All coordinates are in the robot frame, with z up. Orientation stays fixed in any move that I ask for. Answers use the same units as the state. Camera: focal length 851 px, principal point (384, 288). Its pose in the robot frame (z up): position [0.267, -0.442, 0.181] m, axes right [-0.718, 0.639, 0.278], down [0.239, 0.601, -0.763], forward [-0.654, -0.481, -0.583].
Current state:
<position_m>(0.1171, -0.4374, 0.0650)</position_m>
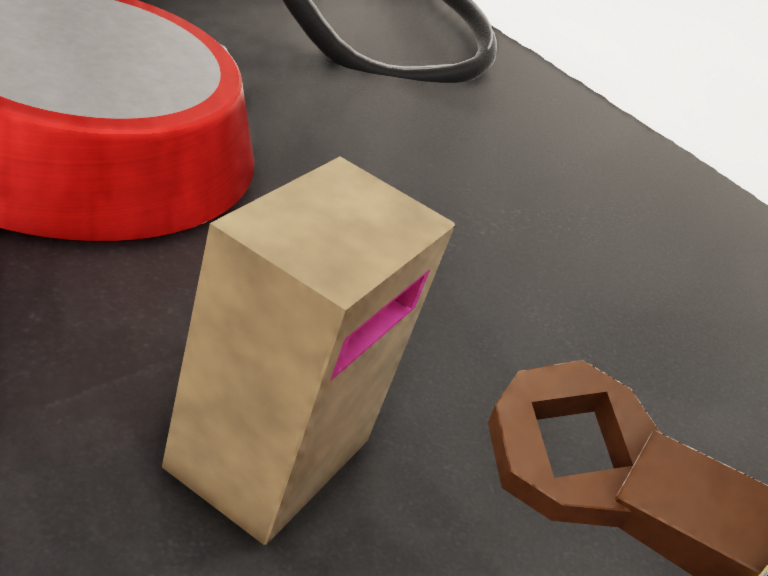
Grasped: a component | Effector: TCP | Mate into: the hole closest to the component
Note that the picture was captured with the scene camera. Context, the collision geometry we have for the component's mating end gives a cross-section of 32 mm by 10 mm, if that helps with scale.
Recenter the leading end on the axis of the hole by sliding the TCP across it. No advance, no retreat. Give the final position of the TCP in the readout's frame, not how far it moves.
(0.1176, -0.4373, 0.0652)

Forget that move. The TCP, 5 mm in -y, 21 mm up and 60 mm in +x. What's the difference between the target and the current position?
(0.0600, -0.0050, 0.0210)
